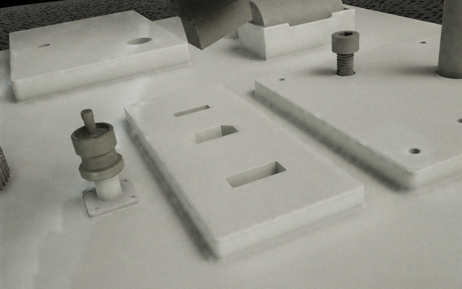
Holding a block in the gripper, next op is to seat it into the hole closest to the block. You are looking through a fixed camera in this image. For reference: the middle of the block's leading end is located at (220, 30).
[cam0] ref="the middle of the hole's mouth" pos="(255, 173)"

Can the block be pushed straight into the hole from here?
No. Tilt the block's top 6.3° right and 16.4° farther from the camera, pivoting on its bottom. Twist it 12.2° clockwise, as seen from its top. Move the block 5.9 mm right. Then slide it straight in.
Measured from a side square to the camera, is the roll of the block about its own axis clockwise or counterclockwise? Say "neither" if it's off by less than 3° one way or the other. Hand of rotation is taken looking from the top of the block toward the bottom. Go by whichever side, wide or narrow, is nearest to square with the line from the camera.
Counterclockwise
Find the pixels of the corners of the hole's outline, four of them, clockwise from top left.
(223, 177), (275, 160), (286, 169), (233, 187)
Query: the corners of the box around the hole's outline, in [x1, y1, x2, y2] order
[223, 160, 286, 187]
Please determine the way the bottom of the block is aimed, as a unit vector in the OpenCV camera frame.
[0.20, 0.70, 0.68]
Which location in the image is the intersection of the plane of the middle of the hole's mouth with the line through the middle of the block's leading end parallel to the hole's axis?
(237, 175)
